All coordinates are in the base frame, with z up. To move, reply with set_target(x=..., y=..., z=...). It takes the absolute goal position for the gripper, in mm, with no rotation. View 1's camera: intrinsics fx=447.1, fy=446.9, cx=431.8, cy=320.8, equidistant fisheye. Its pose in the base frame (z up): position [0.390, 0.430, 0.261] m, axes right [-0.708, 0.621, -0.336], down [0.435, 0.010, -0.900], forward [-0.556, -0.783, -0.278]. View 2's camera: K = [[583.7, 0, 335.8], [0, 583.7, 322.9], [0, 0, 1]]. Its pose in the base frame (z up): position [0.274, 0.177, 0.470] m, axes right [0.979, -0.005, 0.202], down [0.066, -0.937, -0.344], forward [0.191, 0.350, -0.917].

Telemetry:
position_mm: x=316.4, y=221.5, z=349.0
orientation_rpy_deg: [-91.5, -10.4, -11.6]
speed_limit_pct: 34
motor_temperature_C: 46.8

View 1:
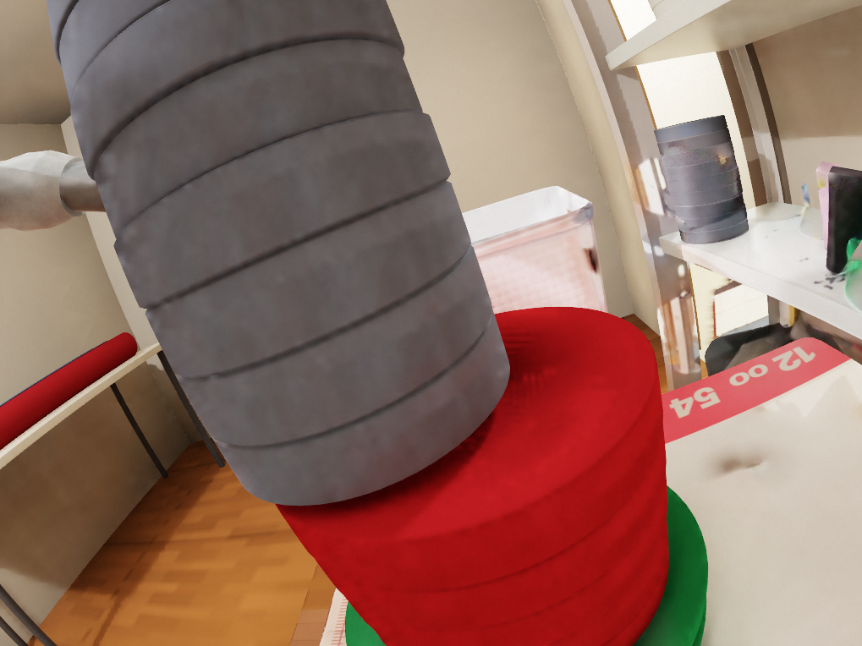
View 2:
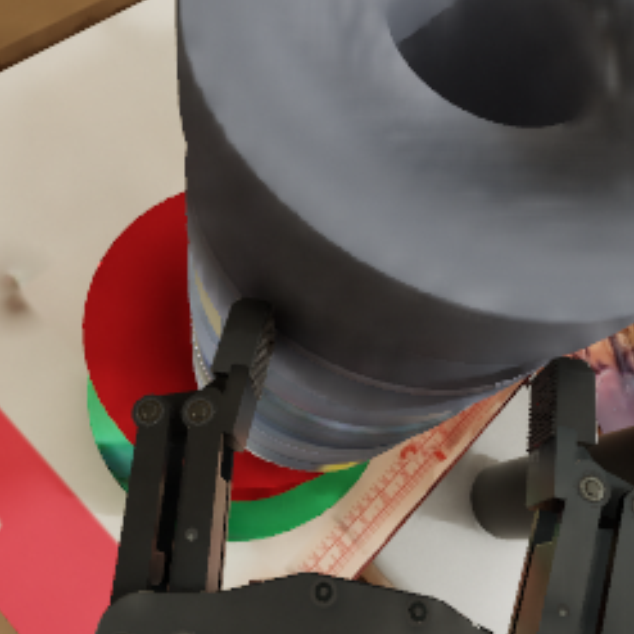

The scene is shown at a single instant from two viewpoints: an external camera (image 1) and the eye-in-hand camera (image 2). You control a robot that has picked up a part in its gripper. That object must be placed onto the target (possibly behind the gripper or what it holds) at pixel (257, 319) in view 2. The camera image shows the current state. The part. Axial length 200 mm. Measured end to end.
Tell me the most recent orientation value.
[-91.5, -10.4, -11.6]
